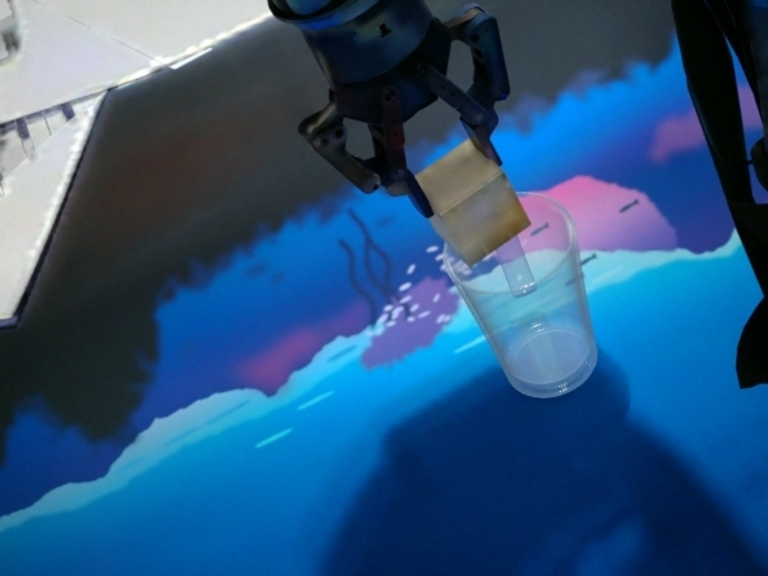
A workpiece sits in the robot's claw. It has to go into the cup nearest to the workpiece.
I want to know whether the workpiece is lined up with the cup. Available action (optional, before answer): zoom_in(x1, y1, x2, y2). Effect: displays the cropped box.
zoom_in(370, 140, 660, 430)
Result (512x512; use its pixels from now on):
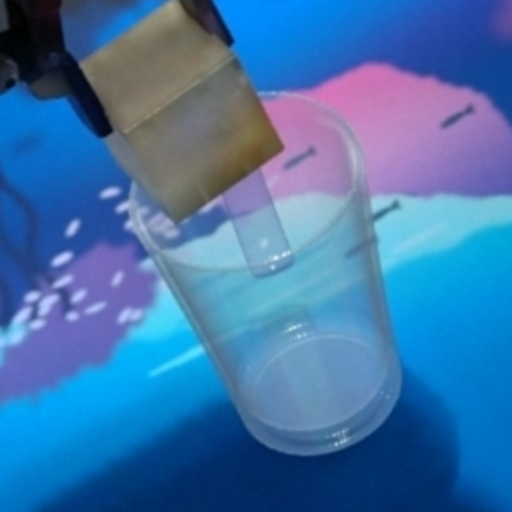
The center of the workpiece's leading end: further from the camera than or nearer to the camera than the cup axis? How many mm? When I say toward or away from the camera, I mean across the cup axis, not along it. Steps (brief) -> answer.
Bottom at [200, 157], cup at [244, 178]
Gap along the axis ≈ 10.5 mm
Pushed straight in, it lands at [207, 175]
Its miss has a component of 15.2 px further from the camera
Scale that way ≈ 1.87 px/mm
Offset = 15.2 / 1.87 = 8.1 mm
So: further, 8.1 mm
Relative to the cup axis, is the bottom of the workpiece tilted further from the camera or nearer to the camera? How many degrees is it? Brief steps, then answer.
If it were straight, the workpiece would be seen about 46° from end-on
It's seen about 51° from end-on
Its rear end leans 51 - 46 = 5° further from the camera, so its bottom points nearer to the camera
So: nearer, 5°
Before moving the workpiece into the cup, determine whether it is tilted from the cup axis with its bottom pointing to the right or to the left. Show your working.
Bottom at [200, 157]
50 mm back along its center line: [149, 63]
If it were straight, that would be at [166, 65]
The difference has a component of 14.8 px to the left
At about 2.74 px/mm, that's 14.8 / 2.74 = 5.4 mm
Its rear end leans asin(5.4 / 50) = 6° that way, so its bottom points to the right
So: right
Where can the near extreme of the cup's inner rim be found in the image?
[273, 256]
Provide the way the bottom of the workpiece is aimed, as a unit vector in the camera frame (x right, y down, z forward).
[0.40, 0.67, 0.62]
